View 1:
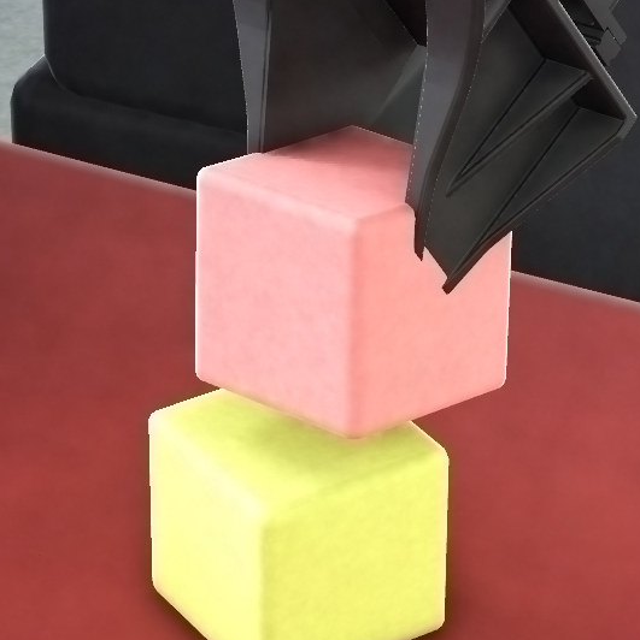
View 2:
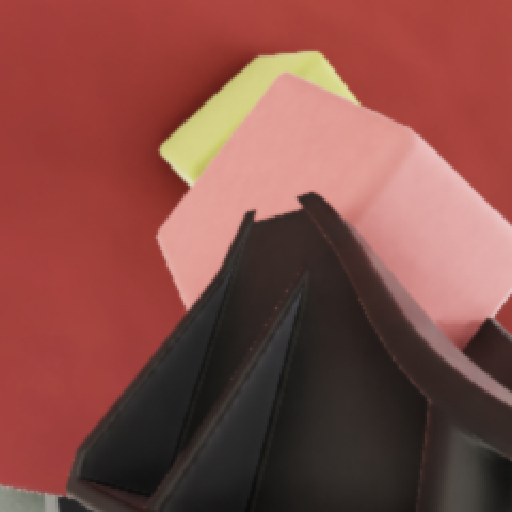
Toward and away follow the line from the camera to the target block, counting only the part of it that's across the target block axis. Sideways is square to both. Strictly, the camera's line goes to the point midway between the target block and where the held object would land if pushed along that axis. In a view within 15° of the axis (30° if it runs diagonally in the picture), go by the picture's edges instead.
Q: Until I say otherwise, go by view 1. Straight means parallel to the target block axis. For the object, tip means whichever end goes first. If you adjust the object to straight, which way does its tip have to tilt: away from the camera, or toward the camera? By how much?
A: Away from the camera, 11 degrees

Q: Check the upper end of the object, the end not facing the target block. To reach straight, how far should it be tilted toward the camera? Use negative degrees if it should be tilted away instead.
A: 11°

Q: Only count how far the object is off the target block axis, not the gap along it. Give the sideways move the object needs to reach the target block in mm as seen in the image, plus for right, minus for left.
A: -14 mm

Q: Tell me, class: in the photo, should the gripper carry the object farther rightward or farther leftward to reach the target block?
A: It should carry it farther leftward.

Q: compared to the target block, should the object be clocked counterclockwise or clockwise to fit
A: clockwise

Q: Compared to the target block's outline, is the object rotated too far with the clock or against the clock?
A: against

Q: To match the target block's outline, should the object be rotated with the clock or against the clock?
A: with

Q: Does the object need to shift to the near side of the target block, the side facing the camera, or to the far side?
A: near

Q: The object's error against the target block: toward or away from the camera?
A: Away

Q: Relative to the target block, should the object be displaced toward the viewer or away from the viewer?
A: Toward the viewer
